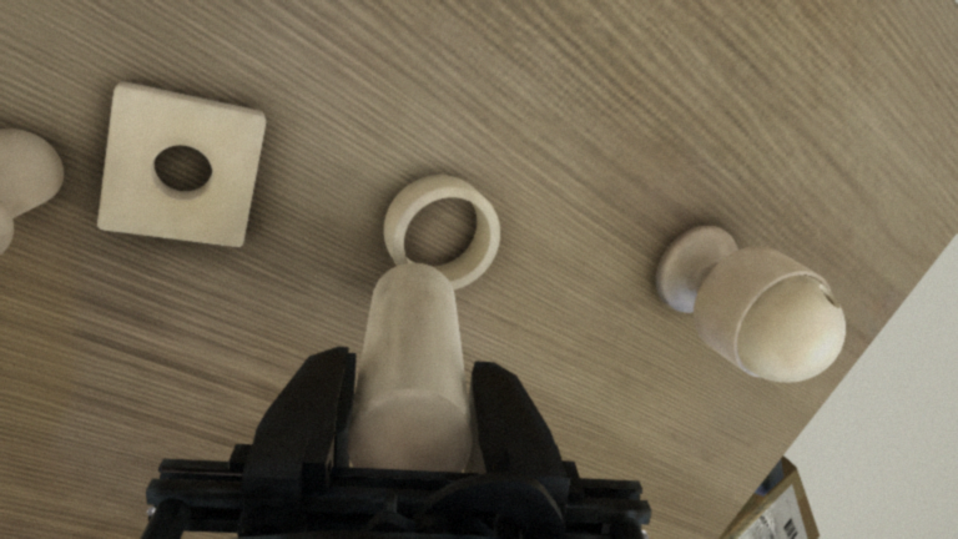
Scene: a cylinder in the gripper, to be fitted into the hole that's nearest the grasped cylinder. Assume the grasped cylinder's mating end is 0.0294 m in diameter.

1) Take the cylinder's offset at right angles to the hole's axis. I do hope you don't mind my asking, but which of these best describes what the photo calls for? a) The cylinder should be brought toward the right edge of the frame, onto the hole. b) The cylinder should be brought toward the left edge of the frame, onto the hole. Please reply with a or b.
a
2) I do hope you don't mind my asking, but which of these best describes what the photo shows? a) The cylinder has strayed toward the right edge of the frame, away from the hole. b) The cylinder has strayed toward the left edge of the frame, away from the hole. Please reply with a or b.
b
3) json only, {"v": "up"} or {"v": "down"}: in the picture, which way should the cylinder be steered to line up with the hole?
{"v": "up"}
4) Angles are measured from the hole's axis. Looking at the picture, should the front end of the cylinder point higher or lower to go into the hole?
higher
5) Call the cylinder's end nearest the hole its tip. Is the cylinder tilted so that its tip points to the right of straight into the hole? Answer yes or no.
yes
